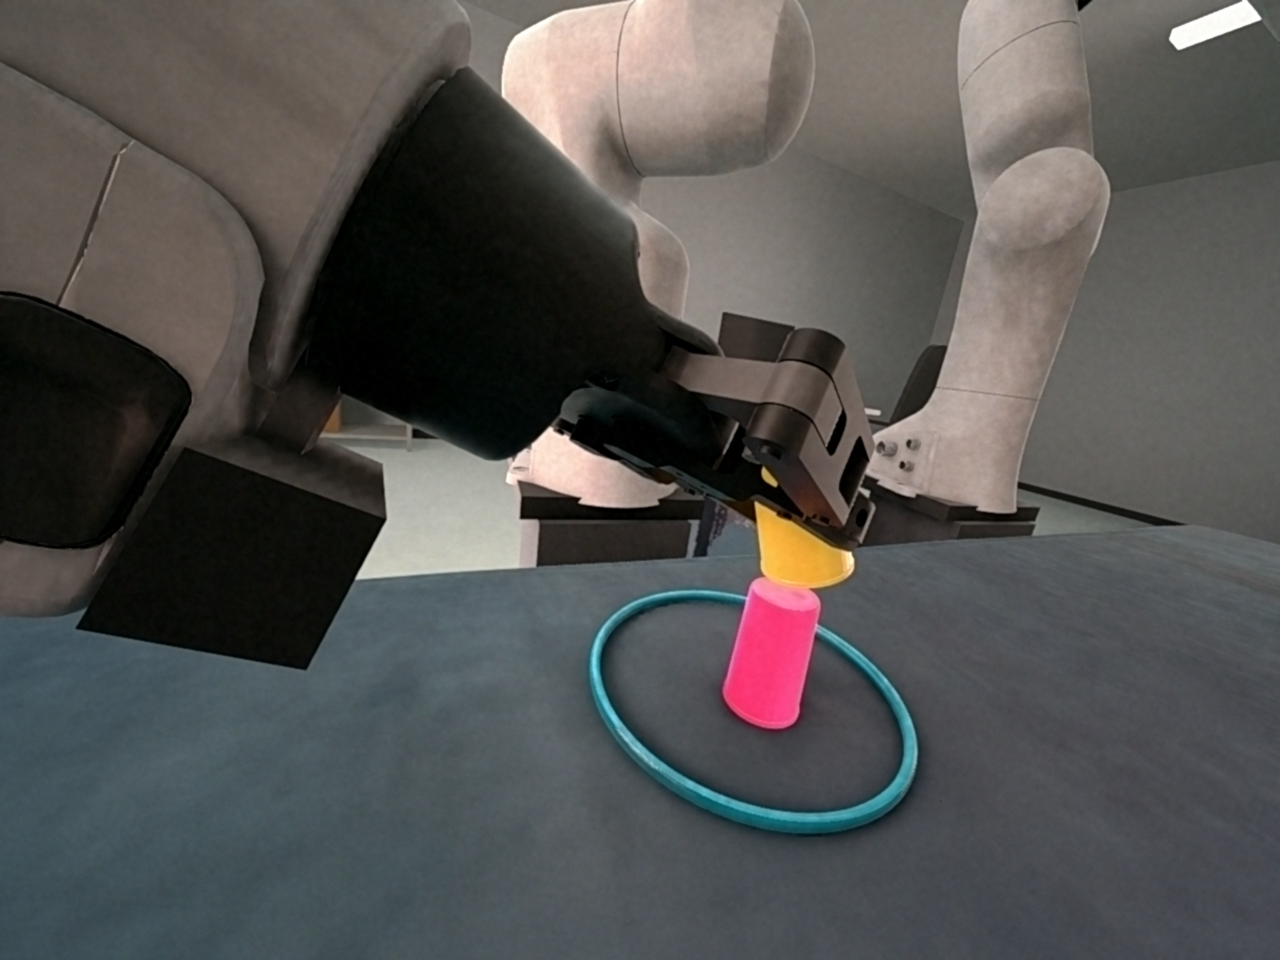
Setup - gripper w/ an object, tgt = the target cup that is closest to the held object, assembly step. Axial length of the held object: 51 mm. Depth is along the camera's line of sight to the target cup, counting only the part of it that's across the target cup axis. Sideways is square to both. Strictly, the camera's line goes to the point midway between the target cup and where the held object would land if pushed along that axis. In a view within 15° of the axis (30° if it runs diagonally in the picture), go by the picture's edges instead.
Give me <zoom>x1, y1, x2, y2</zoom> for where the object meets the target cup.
<zoom>700, 480, 880, 660</zoom>
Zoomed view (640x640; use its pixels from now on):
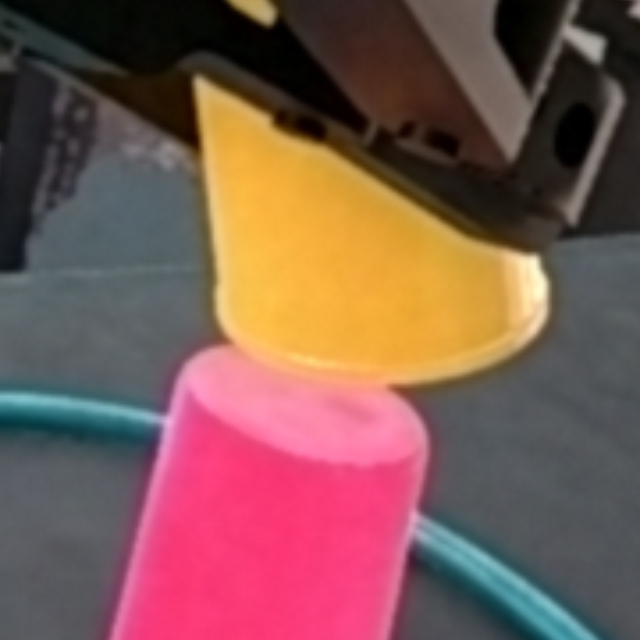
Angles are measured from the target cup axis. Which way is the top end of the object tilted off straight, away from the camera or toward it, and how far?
Toward the camera, 9 degrees
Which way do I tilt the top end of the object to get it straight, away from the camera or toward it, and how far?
Away from the camera, 9 degrees
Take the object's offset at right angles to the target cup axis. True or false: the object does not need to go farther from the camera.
True
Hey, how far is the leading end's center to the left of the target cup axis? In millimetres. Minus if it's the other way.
-5.3
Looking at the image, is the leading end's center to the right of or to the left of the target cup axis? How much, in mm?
right, 5.3 mm
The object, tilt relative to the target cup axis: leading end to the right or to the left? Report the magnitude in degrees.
right, 17 deg
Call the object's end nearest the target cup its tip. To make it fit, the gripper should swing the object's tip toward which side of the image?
Left
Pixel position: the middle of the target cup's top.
(304, 395)
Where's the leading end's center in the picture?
(376, 301)
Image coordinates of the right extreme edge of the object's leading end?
(547, 307)
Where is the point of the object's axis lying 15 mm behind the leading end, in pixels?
(364, 188)
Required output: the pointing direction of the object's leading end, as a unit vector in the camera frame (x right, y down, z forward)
[0.20, 0.94, 0.28]
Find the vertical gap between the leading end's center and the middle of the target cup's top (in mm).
9.7 mm
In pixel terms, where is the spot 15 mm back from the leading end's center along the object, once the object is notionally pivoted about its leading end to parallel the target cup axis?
(405, 185)
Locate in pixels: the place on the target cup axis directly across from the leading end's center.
(322, 320)
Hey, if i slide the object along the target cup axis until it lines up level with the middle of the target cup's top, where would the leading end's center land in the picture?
(358, 373)
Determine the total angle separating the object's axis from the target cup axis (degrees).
19 deg
